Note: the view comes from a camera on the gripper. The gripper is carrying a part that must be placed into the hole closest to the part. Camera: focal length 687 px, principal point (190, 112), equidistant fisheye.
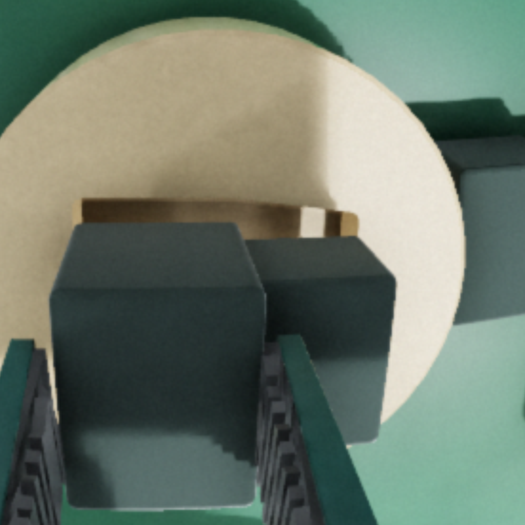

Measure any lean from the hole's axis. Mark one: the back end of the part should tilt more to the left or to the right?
left
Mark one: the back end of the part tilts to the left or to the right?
right
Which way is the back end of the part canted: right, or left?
It's canted right.
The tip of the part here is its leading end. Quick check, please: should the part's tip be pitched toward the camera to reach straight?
Yes
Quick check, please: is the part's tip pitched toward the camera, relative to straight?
No
